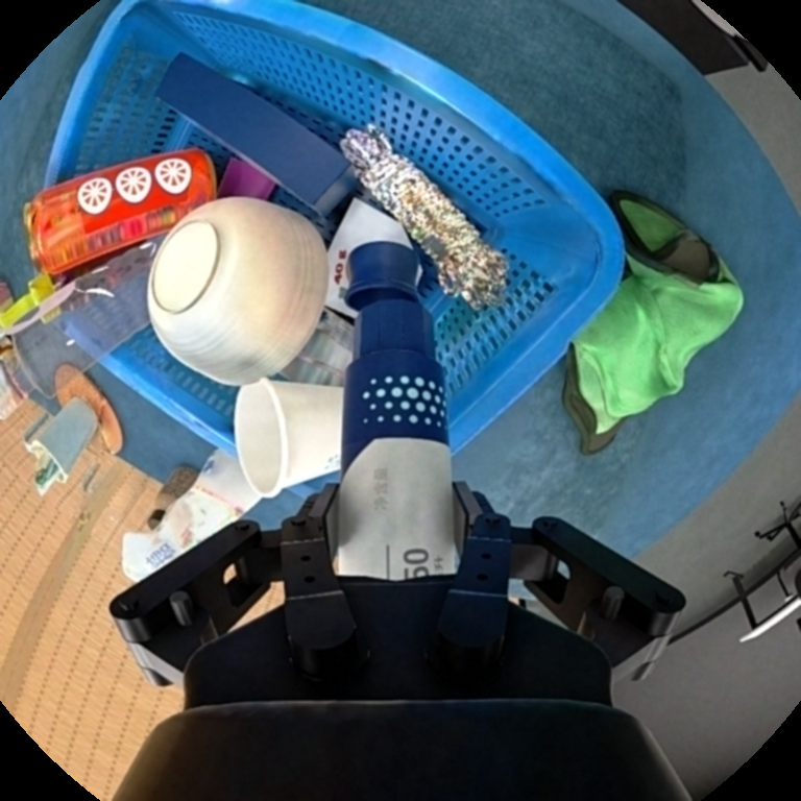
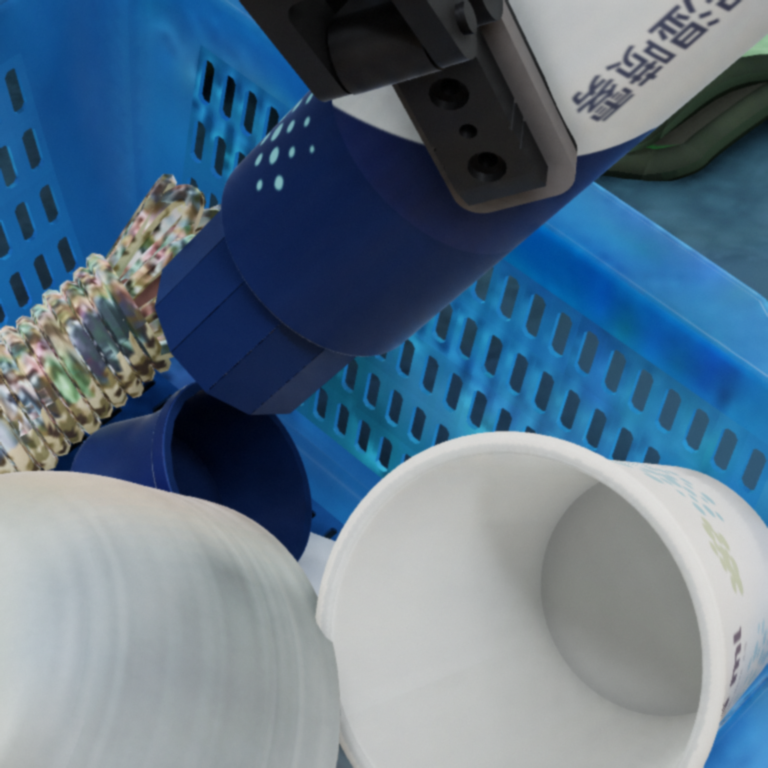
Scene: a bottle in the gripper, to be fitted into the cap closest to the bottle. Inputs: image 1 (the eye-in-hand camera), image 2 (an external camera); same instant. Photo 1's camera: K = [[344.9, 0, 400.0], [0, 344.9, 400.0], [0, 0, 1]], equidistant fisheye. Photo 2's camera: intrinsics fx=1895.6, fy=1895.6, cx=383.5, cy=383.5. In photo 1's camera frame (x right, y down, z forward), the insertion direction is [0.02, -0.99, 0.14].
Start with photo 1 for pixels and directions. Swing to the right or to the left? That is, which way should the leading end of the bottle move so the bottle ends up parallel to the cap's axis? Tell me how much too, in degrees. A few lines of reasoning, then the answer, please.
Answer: Leading end at x=394, y=322
50 mm back along its center line: x=395, y=412
If it were straight, that would be at x=392, y=417
The difference has a component of 2.1 px to the right
At about 2.08 px/mm, that's 2.1 / 2.08 = 1.0 mm
Its rear end leans asin(1.0 / 50) = 1° that way, so its leading end points to the left
So: 1° right
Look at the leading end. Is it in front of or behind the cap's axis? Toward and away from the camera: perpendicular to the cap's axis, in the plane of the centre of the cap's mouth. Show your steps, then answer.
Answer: Photo 1: leading end at x=394, y=322, cap at x=381, y=302
Photo 2: leading end at x=239, y=331, cap at x=240, y=477
Let g be the gap along the axis, d the offset away from photo 1's camera, and s the offset to the right in photo 1
s ≈ 7.6 mm
In photo 1 it looks 10.5 mm out along the axis: 0.91 g + 0.41 d - 0.01 s = 10.5
In photo 2 it looks -28.5 mm across the axis (down is positive): 0.8 d - 0.59 s = -28.5
Solving: g = 25.1 mm, d = -30.0 mm
So: In front
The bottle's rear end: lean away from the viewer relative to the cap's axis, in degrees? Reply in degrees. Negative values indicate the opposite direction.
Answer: -14
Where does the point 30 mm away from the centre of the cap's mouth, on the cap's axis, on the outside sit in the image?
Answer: x=380, y=347
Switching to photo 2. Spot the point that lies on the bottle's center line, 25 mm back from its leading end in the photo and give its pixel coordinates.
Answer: x=305, y=268
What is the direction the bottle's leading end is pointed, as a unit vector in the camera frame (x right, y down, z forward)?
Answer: [-0.59, 0.49, 0.64]
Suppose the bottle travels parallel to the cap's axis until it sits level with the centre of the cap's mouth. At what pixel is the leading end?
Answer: x=157, y=372
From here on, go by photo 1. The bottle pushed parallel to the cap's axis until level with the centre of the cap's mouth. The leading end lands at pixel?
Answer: x=395, y=281
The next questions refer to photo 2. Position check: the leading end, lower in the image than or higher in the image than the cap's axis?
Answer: Higher
